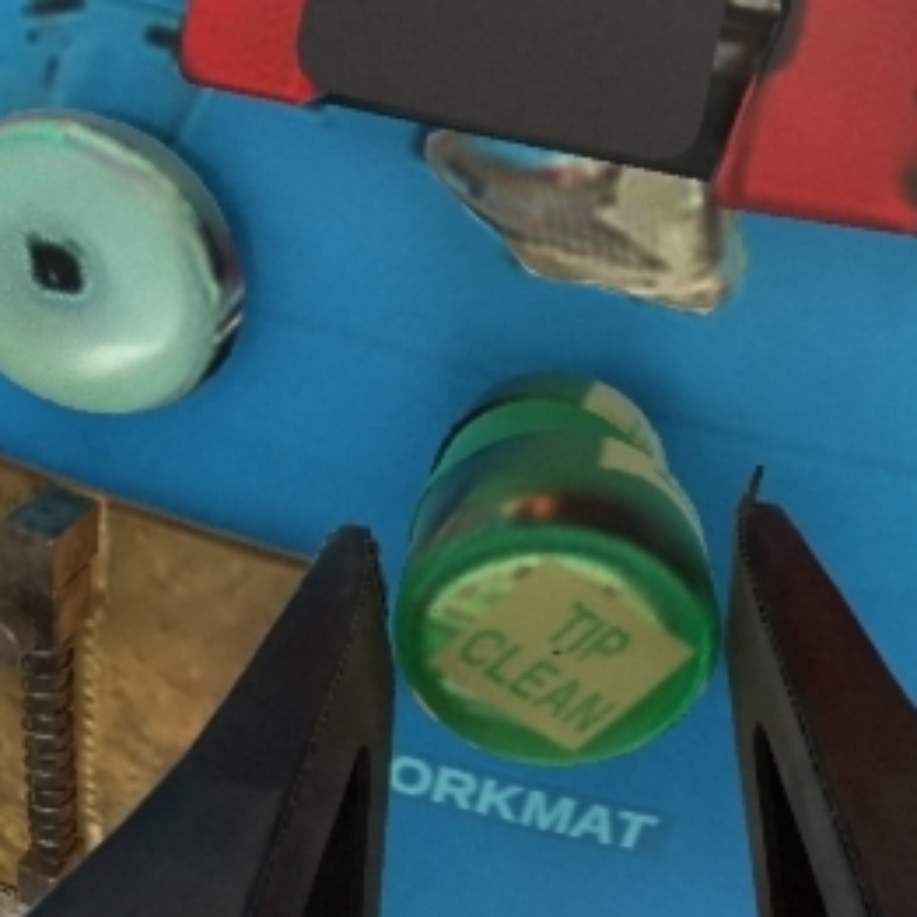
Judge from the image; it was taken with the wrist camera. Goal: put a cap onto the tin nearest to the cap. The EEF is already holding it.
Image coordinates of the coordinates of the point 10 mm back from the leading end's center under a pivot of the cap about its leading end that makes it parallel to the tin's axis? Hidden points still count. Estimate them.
(544, 610)
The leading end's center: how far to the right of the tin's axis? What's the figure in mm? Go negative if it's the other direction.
3
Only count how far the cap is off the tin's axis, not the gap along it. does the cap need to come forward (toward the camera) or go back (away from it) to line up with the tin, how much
back, 3 mm
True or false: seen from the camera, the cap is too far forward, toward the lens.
True
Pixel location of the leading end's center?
(557, 562)
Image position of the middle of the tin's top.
(528, 556)
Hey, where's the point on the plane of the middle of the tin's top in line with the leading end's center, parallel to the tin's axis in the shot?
(563, 540)
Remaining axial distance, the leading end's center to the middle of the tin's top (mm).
5 mm
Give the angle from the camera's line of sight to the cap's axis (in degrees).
29.1°
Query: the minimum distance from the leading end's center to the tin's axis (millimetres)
4 mm
